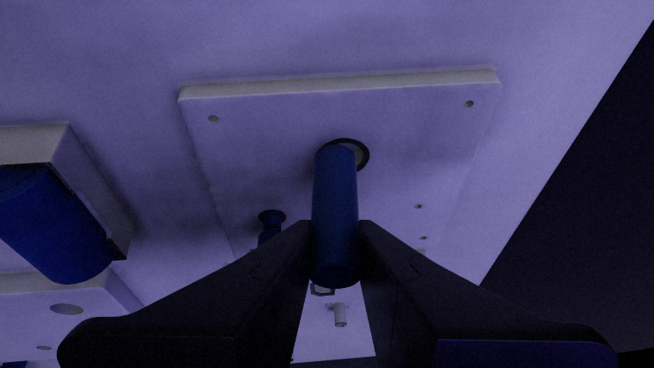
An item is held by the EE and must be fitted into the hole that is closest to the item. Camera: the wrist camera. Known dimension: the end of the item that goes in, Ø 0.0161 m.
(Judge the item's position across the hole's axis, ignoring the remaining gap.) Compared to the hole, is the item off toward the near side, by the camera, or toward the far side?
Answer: Toward the near side, 5.4 mm.
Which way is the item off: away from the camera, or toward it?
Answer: toward
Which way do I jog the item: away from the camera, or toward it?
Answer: away
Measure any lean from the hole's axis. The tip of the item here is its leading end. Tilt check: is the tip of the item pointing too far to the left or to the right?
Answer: right
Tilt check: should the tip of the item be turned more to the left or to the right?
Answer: left
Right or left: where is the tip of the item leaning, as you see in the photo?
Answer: right
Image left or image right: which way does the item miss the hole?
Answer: Image left
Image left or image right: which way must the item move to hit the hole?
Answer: Image right
